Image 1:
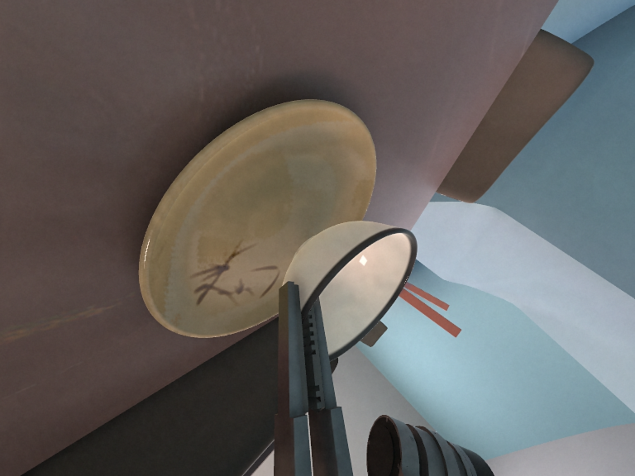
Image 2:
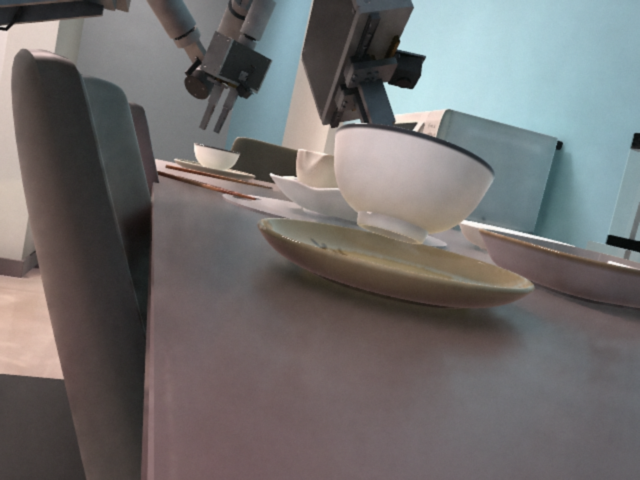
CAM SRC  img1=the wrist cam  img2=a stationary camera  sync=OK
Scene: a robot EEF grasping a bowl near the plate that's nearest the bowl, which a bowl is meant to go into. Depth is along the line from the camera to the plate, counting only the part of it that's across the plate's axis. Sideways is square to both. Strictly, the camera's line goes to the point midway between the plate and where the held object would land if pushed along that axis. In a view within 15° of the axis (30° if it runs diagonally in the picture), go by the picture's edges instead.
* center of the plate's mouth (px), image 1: x=296, y=243
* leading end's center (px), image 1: x=314, y=257
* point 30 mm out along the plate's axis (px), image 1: x=321, y=266
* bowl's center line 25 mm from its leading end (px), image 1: x=332, y=274
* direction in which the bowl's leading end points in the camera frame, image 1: [-0.60, -0.48, 0.64]
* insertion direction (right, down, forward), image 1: [-0.68, -0.57, 0.47]
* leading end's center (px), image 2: x=389, y=234
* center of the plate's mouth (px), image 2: x=393, y=248
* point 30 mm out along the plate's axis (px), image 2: x=402, y=209
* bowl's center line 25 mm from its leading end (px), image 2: x=399, y=200
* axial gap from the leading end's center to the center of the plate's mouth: 11 mm
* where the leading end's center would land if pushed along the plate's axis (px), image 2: x=385, y=249
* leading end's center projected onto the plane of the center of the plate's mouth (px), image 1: x=305, y=249
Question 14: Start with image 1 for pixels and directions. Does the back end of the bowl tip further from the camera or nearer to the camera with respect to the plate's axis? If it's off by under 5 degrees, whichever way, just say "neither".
nearer
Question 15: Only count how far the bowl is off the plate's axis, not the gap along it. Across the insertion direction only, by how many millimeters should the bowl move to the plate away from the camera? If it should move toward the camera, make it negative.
-19 mm
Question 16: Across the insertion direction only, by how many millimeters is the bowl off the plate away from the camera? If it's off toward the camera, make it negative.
+19 mm
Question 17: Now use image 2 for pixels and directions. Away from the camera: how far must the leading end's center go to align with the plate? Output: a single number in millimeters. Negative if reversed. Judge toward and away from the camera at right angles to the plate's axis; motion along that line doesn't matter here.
18
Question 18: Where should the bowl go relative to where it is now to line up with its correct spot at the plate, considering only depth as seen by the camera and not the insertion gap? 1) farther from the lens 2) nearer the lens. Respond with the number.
1
